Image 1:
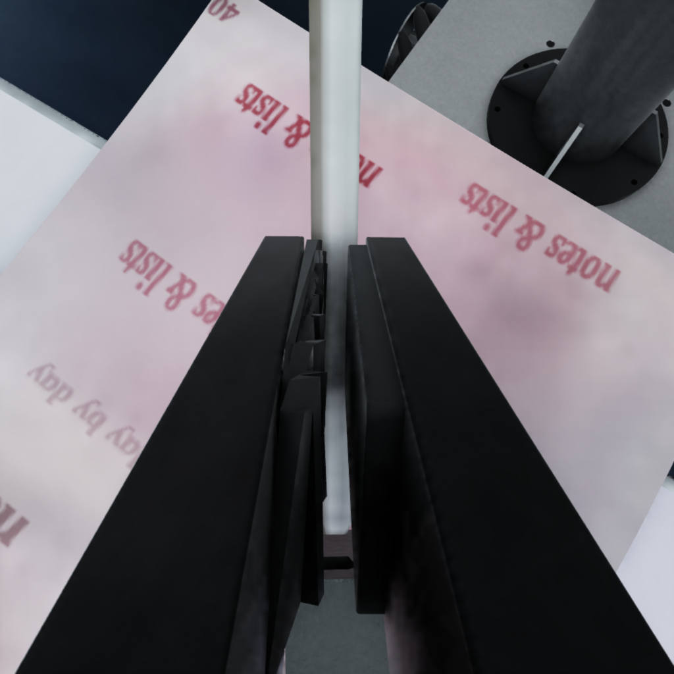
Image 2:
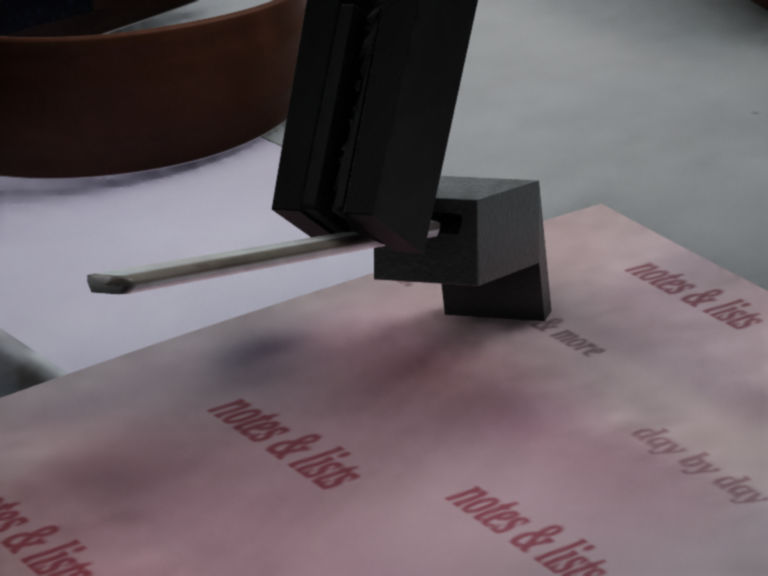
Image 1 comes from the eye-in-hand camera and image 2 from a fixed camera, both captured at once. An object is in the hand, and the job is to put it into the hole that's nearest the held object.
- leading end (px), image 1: (332, 530)
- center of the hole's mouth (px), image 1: (329, 563)
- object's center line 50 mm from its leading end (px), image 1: (334, 269)
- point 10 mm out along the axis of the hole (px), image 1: (329, 512)
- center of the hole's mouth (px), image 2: (443, 223)
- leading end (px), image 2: (429, 227)
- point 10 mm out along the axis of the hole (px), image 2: (425, 228)
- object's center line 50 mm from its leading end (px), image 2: (331, 244)
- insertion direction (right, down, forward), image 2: [0.41, -0.15, 0.90]
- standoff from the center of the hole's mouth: 6.4 mm
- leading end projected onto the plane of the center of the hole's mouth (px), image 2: (440, 223)
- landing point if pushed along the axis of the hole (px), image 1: (333, 562)
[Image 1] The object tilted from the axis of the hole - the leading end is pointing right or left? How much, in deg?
left, 1°
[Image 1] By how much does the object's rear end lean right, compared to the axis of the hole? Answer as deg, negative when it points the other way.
1
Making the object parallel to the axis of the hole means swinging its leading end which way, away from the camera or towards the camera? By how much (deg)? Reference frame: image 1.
towards, 3°
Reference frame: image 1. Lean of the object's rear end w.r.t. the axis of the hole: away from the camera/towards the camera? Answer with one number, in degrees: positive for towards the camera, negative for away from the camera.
3
